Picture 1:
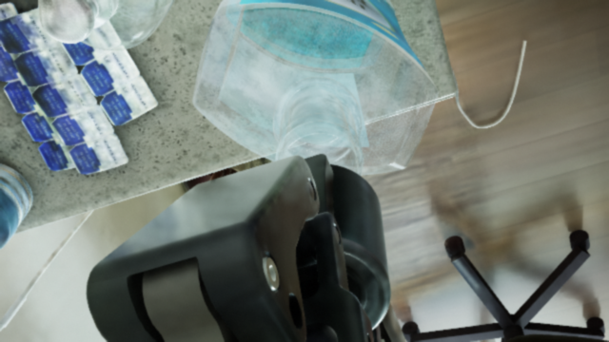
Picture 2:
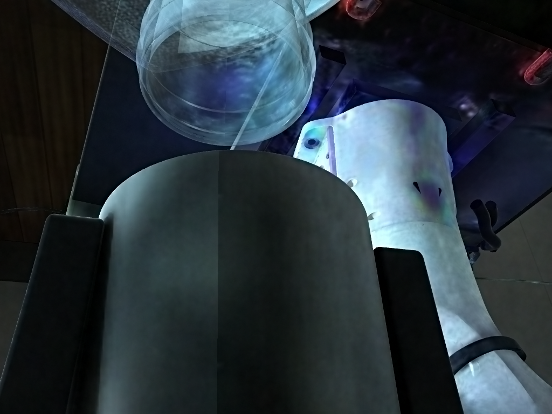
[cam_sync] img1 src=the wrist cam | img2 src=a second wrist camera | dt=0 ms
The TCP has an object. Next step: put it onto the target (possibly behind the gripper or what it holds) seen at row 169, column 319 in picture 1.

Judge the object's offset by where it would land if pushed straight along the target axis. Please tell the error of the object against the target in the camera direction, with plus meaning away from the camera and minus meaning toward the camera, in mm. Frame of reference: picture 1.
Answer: -2 mm
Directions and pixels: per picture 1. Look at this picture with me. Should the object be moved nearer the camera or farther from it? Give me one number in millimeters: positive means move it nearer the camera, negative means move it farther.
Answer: -2 mm
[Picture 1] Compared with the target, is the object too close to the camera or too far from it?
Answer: Too close
